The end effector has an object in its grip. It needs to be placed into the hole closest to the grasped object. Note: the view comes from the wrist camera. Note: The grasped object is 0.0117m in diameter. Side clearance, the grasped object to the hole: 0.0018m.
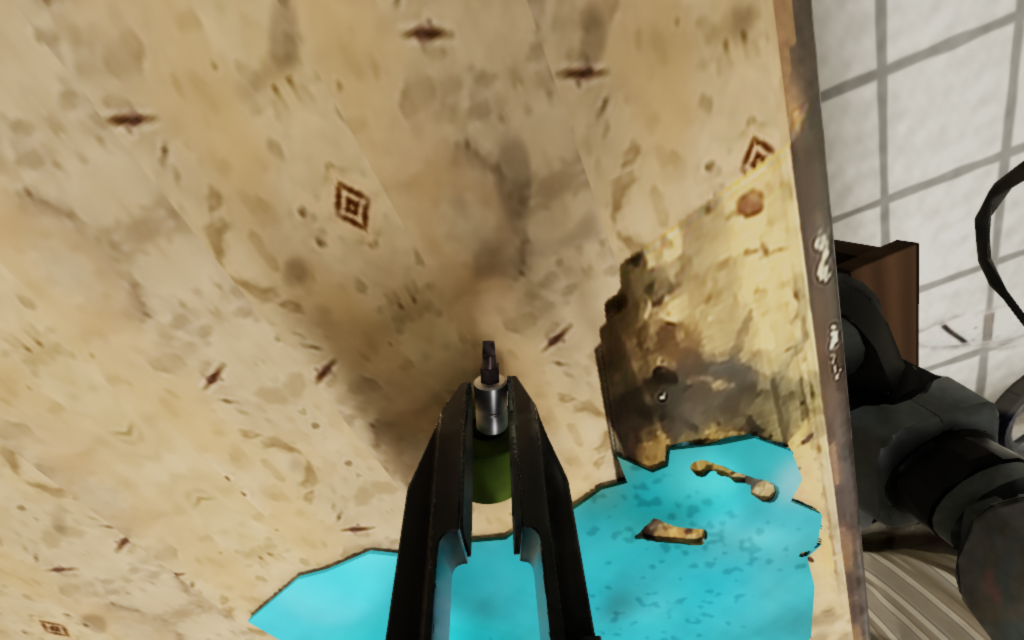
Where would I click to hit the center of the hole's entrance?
[487, 427]
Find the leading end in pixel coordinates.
[492, 425]
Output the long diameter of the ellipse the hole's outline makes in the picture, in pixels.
40
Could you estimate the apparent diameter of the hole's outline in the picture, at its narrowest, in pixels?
26
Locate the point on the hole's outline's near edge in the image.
[488, 440]
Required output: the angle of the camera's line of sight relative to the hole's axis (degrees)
51.5
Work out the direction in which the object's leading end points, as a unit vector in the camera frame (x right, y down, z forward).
[0.02, 0.93, 0.35]
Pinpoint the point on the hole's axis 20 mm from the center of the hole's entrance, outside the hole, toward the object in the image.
[485, 382]
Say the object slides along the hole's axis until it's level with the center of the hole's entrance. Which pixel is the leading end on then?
[492, 432]
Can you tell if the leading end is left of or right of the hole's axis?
right
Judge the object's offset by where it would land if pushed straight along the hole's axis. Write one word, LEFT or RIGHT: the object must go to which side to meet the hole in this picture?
LEFT
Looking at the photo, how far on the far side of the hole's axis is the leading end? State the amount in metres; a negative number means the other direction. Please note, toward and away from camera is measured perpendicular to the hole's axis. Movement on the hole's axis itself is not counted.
-0.0031
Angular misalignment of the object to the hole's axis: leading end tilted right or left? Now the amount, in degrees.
0.4° left
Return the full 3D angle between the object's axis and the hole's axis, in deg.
0.9
